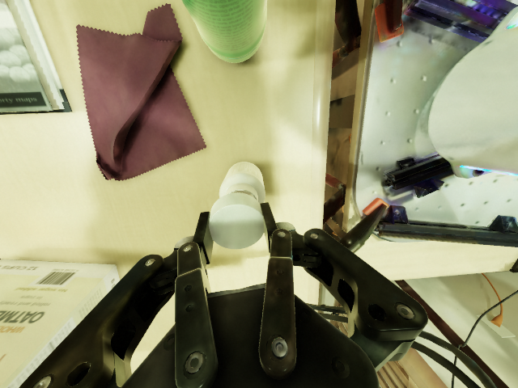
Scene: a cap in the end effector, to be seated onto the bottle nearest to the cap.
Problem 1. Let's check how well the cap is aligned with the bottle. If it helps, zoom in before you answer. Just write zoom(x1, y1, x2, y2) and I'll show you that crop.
zoom(190, 160, 290, 260)
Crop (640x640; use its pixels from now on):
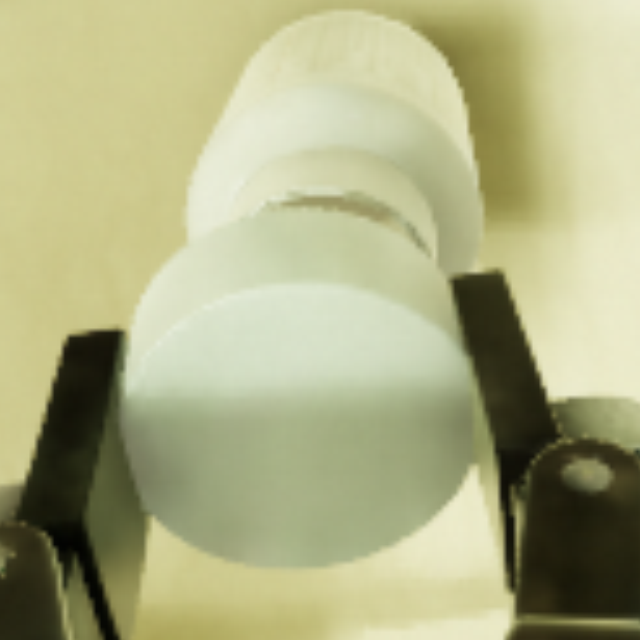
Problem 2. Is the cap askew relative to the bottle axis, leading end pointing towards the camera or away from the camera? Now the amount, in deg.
5° towards
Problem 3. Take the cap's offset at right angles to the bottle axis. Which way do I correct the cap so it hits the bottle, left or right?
right
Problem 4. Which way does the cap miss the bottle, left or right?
left
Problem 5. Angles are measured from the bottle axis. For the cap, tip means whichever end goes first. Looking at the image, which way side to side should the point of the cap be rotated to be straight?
Right
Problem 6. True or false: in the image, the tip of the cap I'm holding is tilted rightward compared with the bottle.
False
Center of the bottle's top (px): (325,292)
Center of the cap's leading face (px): (300,352)
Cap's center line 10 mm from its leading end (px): (302,397)
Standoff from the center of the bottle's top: 19 mm
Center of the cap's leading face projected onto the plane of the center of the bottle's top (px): (310,292)
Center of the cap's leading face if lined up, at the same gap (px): (316,351)
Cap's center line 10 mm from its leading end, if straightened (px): (293,390)
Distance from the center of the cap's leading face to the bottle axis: 2 mm
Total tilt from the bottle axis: 9°
